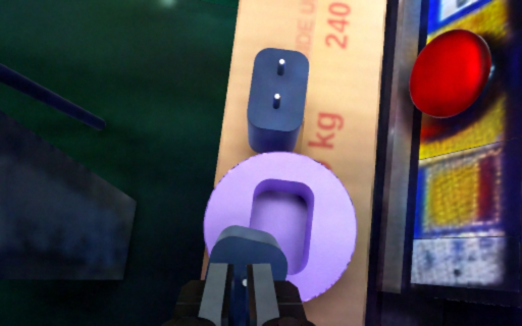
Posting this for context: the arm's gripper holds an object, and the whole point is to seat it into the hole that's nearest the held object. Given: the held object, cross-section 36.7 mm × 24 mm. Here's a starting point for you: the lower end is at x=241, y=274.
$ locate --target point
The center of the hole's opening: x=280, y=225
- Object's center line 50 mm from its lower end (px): x=240, y=301
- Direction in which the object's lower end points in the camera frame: [-0.03, 0.04, 1.00]

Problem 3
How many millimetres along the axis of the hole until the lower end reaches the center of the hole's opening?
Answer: Hard to tell from nearly end-on: about 0 to 13 mm. A side view would help.
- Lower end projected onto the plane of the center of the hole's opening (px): x=241, y=274

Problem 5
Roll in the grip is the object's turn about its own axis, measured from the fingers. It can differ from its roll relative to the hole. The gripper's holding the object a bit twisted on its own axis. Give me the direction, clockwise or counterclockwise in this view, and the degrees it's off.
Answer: Clockwise, 13°

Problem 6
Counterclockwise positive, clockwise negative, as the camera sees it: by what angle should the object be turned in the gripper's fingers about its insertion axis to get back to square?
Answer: 13°

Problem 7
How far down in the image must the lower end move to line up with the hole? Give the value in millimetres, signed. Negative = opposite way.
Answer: -19.4

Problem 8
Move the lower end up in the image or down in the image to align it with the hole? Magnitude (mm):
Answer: Up, 19.4 mm

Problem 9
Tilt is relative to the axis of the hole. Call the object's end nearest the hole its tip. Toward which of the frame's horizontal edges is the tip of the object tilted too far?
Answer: Toward the top edge

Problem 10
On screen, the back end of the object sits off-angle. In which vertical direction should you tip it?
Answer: Up

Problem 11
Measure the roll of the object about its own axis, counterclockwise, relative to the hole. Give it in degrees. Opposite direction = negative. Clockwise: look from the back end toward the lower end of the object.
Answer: -6

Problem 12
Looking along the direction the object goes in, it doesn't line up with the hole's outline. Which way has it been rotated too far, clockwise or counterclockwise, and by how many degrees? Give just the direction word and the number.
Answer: clockwise 6
